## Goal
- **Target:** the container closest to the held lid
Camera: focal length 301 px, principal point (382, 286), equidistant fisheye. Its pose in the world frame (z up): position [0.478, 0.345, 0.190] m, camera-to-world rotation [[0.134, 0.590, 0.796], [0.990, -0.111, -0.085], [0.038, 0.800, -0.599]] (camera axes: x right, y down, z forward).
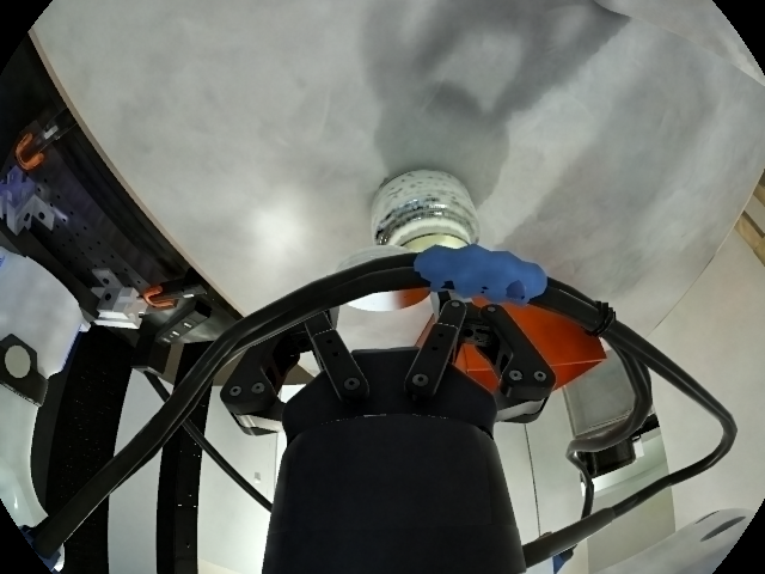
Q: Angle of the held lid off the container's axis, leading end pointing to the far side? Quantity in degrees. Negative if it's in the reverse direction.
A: -7.6
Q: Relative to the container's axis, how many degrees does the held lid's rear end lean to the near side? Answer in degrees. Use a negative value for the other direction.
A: -7.6
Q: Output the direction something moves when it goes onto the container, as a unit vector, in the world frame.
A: [0.00, 0.00, -1.00]
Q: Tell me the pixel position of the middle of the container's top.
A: (432, 265)
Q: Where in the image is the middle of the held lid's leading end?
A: (383, 273)
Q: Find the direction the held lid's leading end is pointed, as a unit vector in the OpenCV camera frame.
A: [-0.04, -0.87, 0.49]
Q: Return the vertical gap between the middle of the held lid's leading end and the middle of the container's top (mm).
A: 4.8 mm
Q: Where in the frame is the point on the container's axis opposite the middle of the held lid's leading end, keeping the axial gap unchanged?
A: (433, 271)
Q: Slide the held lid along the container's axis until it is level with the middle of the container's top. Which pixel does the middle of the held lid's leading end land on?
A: (382, 268)
